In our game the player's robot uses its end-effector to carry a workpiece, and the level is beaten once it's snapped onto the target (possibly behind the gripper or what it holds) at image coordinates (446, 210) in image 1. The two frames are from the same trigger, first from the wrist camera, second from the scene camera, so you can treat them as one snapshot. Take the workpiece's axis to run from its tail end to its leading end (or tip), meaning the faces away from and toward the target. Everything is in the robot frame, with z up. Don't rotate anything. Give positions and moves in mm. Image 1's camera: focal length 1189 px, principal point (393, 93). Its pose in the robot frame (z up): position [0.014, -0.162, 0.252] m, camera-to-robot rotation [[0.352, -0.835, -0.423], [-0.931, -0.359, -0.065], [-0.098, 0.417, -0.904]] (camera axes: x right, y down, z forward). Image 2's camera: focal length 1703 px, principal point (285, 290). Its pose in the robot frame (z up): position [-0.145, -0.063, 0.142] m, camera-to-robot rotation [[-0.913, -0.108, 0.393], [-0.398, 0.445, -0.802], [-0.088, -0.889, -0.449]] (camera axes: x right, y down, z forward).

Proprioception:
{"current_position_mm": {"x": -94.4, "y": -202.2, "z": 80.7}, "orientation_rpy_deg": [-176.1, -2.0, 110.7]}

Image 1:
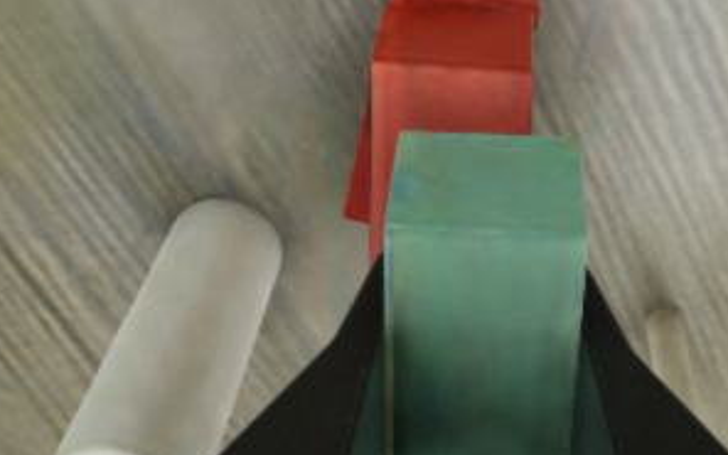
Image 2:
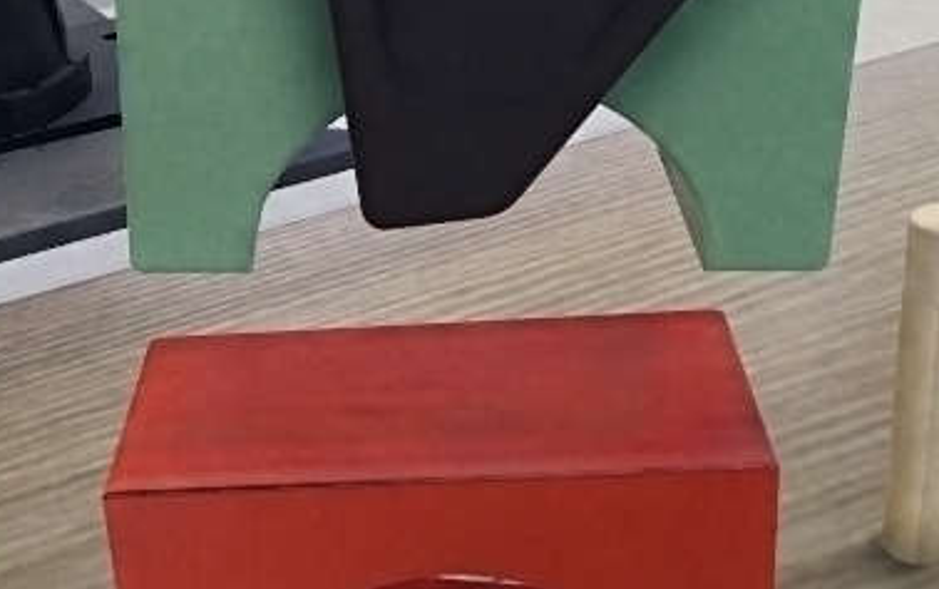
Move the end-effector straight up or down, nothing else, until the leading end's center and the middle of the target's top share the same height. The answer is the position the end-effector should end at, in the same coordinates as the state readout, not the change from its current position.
{"x": -94.4, "y": -202.2, "z": 64.7}

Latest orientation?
[-176.1, -2.0, 110.7]
